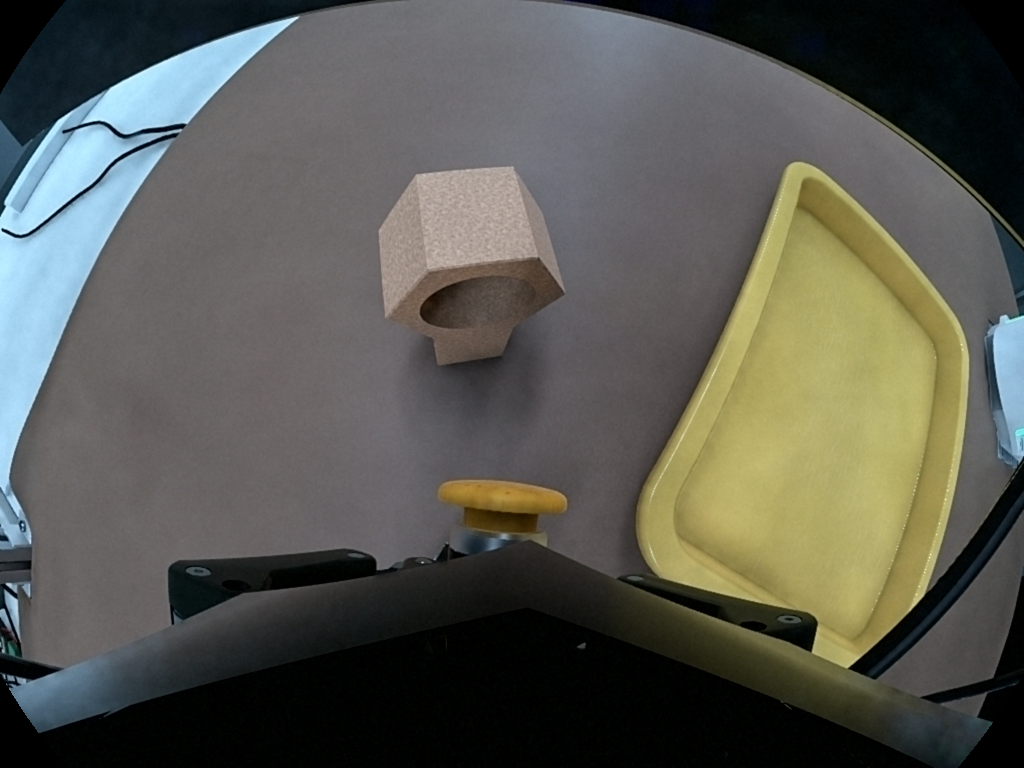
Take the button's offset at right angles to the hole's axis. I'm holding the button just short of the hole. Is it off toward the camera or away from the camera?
It's off toward the camera.
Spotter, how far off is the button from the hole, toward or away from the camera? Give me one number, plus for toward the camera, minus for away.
+14 mm
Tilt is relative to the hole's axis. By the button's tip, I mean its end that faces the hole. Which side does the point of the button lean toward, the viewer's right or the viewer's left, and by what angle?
The viewer's right, 17°
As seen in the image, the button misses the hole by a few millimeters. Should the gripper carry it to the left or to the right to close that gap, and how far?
To the right, 3 mm
